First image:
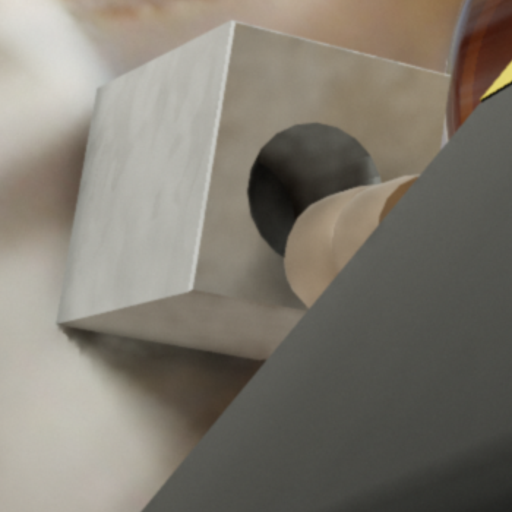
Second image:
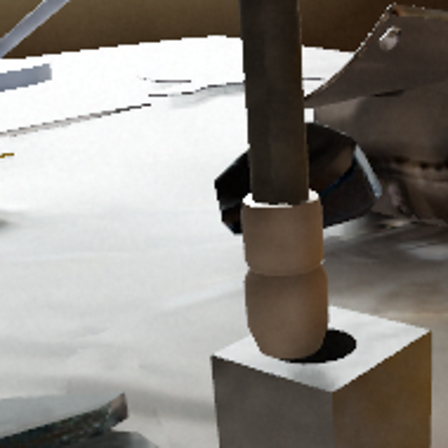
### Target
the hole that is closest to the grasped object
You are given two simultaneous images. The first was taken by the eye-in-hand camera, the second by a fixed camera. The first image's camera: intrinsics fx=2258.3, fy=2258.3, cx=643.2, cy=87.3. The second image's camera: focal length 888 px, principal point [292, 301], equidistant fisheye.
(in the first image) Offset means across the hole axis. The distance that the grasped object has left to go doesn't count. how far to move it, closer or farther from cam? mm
farther, 1.9 mm
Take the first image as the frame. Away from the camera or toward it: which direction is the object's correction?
Away from the camera.
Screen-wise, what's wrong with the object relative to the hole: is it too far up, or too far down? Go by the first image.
It's too far down on the screen.
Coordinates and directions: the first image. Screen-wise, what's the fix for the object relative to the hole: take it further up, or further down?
Take it further up on the screen.
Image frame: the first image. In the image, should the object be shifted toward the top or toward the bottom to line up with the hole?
Toward the top
